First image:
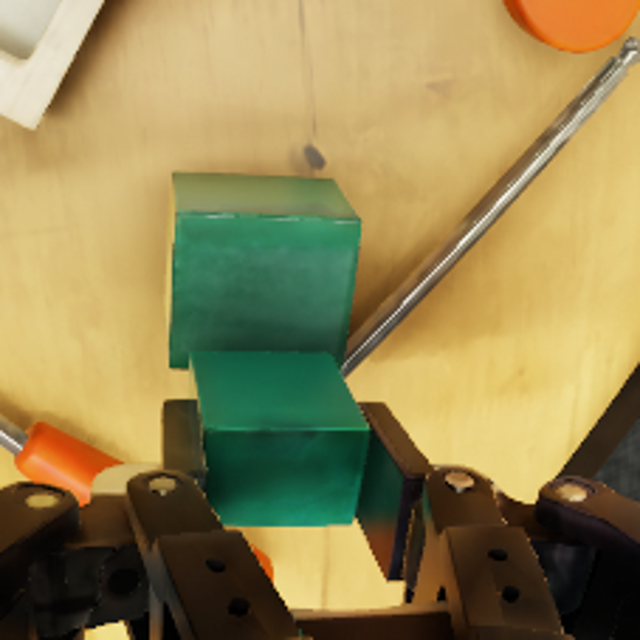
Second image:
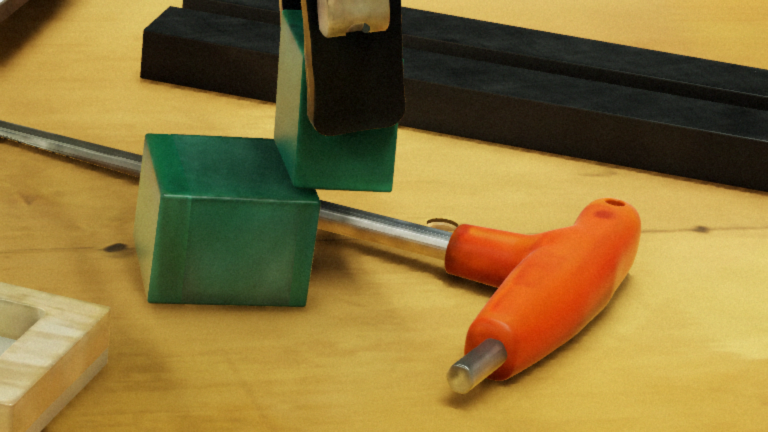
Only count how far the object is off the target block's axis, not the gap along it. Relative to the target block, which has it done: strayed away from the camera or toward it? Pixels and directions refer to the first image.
away

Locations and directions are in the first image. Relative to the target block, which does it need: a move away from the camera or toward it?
toward

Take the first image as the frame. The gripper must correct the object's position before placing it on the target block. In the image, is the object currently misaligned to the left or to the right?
To the left

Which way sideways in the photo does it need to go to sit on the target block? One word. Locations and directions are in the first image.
right

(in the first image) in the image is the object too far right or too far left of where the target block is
too far left
